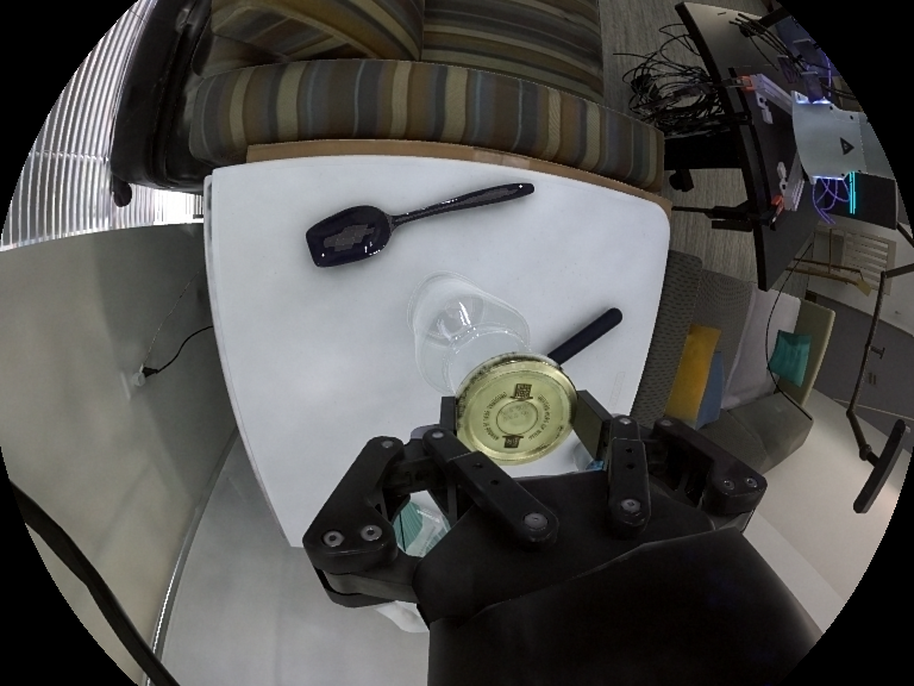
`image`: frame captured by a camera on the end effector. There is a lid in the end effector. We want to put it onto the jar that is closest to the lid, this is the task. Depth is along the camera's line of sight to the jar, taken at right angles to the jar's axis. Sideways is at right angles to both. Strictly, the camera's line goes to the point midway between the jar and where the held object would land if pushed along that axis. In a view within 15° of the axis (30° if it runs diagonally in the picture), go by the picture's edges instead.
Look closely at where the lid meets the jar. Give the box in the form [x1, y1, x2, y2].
[370, 280, 590, 500]
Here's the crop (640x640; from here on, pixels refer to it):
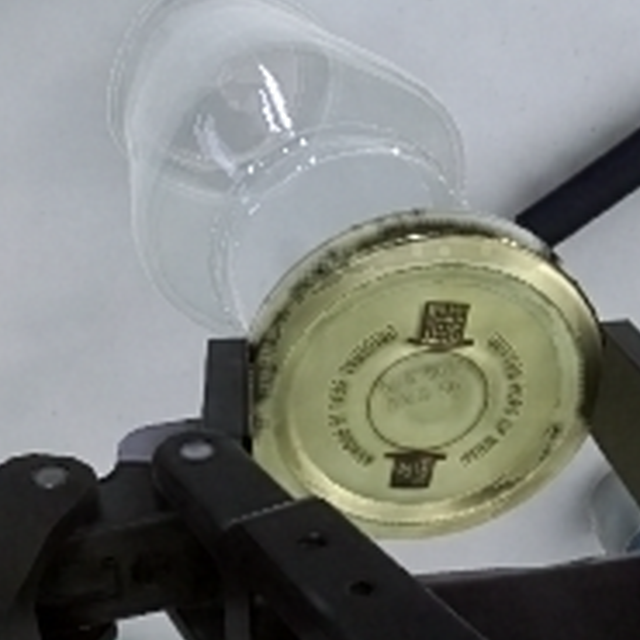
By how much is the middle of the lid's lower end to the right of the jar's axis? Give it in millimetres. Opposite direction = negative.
-0.7
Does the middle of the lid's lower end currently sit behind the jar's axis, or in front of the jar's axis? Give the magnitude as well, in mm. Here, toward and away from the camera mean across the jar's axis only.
In front, 0.6 mm
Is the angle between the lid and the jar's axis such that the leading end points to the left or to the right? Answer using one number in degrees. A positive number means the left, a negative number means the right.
-10
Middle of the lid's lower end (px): [419, 371]
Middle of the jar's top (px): [356, 275]
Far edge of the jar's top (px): [417, 361]
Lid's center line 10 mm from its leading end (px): [429, 402]
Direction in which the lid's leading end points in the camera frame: [-0.02, -0.37, 0.93]
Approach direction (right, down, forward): [-0.22, -0.35, 0.91]
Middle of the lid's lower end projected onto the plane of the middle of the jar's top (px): [352, 275]
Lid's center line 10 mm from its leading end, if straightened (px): [440, 401]
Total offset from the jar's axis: 1.0 mm
